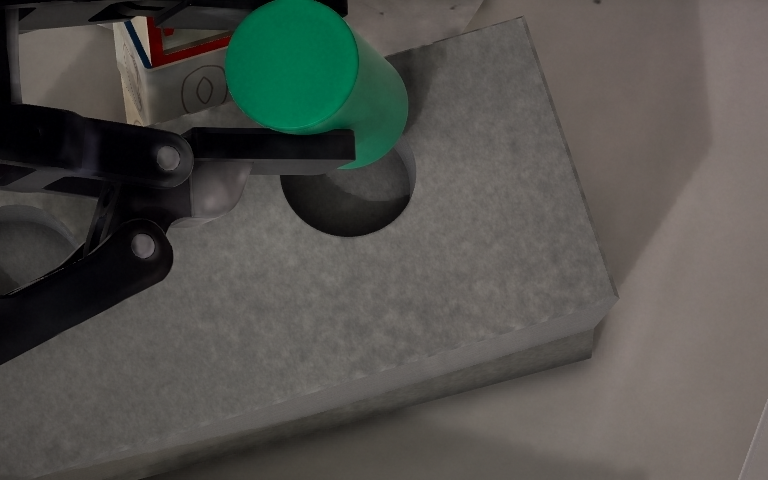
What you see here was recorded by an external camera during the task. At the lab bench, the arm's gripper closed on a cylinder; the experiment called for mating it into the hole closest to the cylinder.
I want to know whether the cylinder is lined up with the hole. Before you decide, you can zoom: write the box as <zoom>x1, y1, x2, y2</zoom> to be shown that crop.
<zoom>90, 0, 490, 400</zoom>
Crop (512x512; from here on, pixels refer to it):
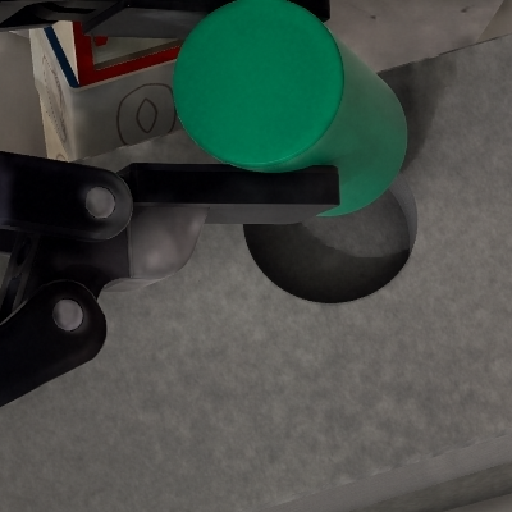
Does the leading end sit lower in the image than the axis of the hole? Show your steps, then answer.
Leading end at (329, 138), hole at (330, 219)
Gap along the axis ≈ 7.4 mm
Pushed straight in, it lands at (327, 148)
Its miss has a component of 71.1 px up in the image
Scale that way ≈ 5.35 px/mm
Offset = 71.1 / 5.35 = 13.3 mm
Answer: No
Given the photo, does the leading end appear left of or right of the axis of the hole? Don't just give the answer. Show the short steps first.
Leading end at (329, 138), hole at (330, 219)
Gap along the axis ≈ 7.4 mm
Pushed straight in, it lands at (327, 148)
Its miss has a component of 3.4 px left
Scale that way ≈ 5.49 px/mm
Offset = 3.4 / 5.49 = 0.6 mm
Answer: Left
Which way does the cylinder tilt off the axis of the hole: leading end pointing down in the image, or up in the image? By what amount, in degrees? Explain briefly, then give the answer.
Leading end at (329, 138)
50 mm back along its center line: (265, 93)
If it were straight, that would be at (346, 66)
The difference has a component of 24.9 px down in the image
At about 5.81 px/mm, that's 24.9 / 5.81 = 4.3 mm
Its rear end leans asin(4.3 / 50) = 5° that way, so its leading end points up in the image
Answer: Up, 5 degrees
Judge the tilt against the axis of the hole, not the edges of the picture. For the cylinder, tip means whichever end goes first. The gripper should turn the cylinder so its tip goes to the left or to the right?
So the tip goes to the left.
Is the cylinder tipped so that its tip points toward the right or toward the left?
Its tip points toward the right.
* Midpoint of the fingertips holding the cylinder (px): (312, 103)
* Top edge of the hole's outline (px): (330, 134)
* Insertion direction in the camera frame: [-0.07, 0.19, 0.98]
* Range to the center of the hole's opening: 65.1 cm
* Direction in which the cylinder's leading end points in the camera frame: [0.20, 0.11, 0.97]
